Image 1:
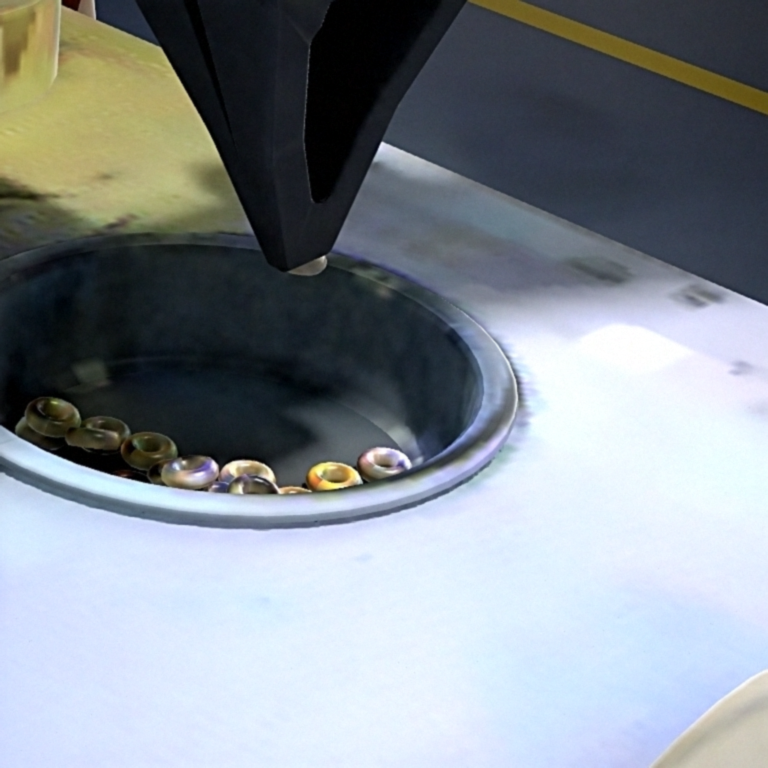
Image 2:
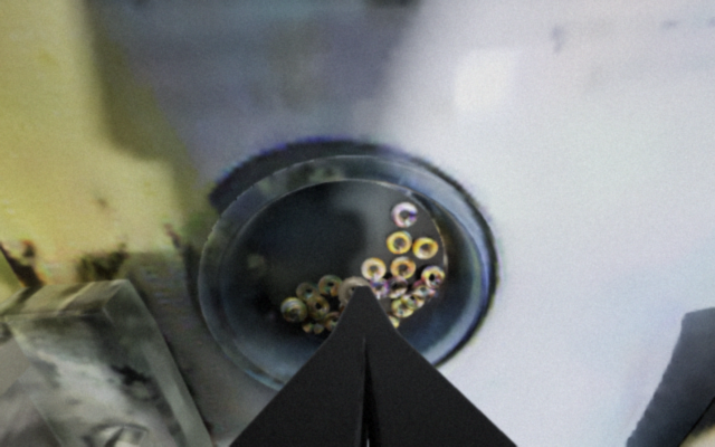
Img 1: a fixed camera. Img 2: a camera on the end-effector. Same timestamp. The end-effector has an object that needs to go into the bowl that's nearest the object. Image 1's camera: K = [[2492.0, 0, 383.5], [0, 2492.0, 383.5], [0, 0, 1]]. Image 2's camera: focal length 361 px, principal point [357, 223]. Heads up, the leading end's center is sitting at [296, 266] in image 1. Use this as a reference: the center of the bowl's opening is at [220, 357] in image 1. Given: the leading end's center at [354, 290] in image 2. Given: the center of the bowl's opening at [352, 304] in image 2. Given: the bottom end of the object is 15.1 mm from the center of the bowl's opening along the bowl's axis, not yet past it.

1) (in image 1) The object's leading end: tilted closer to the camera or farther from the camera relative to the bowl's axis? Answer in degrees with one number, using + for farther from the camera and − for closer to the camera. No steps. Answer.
-6
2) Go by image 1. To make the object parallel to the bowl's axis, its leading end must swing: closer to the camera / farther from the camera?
Farther
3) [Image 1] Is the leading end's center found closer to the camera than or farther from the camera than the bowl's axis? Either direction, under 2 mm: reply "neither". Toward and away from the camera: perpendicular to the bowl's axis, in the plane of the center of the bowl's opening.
Farther
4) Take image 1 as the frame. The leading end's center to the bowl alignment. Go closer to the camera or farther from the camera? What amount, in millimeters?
Closer, 13 mm
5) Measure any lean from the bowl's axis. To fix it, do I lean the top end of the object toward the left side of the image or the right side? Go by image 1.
Left side
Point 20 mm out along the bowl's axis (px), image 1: [229, 264]
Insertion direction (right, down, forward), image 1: [-0.11, 0.88, 0.46]
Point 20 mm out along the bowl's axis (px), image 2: [353, 343]
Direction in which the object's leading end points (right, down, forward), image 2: [-0.02, -0.32, 0.95]
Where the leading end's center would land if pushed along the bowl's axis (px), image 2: [353, 265]
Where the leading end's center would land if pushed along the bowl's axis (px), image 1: [289, 334]
